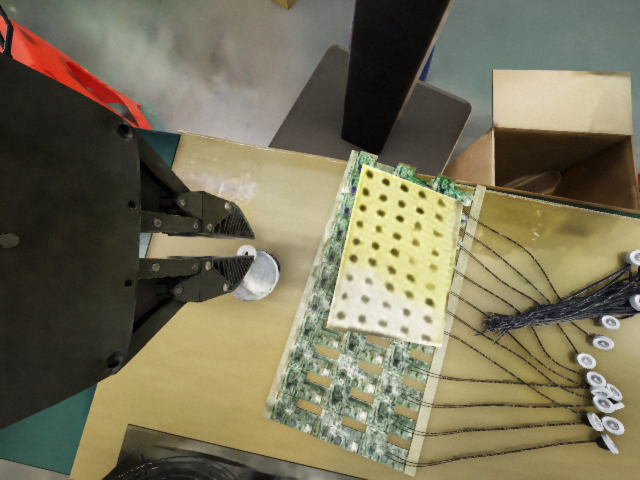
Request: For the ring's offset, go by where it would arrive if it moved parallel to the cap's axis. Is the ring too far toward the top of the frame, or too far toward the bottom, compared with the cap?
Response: Too far toward the top

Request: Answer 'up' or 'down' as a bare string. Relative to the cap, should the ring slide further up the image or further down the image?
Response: down

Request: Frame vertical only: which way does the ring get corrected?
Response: Toward the bottom

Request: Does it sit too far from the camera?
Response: Yes.
